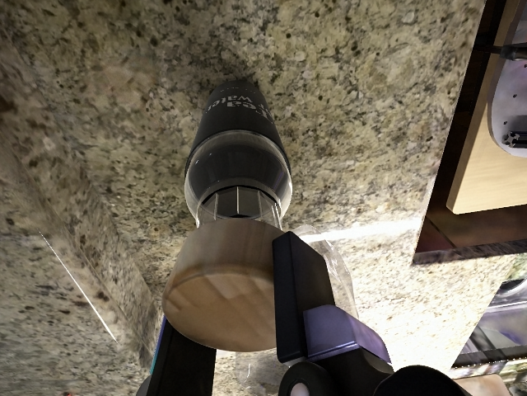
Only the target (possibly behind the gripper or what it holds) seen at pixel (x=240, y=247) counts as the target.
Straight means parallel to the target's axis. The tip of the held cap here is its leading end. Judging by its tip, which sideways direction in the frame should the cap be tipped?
Left
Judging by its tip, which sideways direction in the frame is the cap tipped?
Right
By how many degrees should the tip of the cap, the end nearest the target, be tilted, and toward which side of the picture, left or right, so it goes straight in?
8° to the left
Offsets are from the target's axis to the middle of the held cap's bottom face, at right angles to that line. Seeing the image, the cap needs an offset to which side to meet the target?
The left
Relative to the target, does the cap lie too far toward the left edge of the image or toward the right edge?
It lies too far toward the right edge.
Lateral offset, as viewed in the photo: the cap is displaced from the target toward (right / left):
Right
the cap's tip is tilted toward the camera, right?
yes
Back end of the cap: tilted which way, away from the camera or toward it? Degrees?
Away from the camera, 2°
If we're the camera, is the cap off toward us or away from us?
toward us
